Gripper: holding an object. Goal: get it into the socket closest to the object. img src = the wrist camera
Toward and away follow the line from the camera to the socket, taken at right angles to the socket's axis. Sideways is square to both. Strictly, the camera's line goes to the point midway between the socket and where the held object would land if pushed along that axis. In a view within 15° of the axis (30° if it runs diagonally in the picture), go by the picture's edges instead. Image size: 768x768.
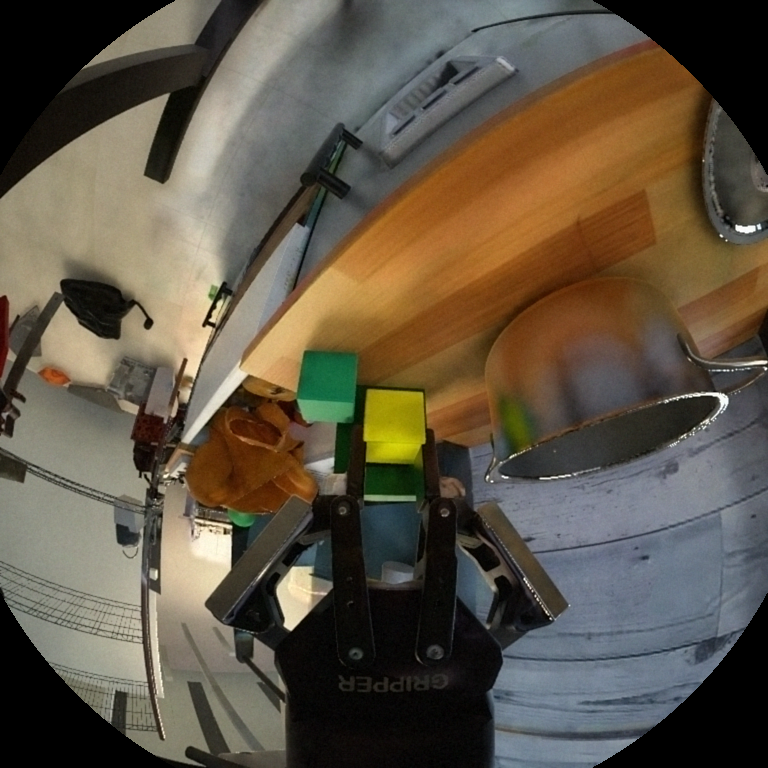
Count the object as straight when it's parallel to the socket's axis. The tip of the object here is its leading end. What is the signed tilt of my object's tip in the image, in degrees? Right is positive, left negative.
5°
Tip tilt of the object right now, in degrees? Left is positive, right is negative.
-5°
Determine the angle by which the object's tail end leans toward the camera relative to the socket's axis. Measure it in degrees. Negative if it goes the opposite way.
-4
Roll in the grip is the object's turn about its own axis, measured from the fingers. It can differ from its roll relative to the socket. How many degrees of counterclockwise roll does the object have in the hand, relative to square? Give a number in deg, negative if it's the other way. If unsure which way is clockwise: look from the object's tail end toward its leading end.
0
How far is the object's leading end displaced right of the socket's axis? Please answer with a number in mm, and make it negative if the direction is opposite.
-0.1
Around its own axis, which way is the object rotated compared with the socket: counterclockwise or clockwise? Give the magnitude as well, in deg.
Clockwise, 2°
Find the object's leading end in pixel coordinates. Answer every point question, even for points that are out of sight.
(389, 439)
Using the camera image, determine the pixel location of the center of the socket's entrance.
(388, 442)
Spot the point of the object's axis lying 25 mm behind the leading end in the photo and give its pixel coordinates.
(394, 418)
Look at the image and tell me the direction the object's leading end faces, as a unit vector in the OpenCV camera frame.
[-0.07, 0.57, 0.82]
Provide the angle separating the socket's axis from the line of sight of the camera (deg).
19°
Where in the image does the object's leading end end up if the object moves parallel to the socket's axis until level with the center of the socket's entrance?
(388, 443)
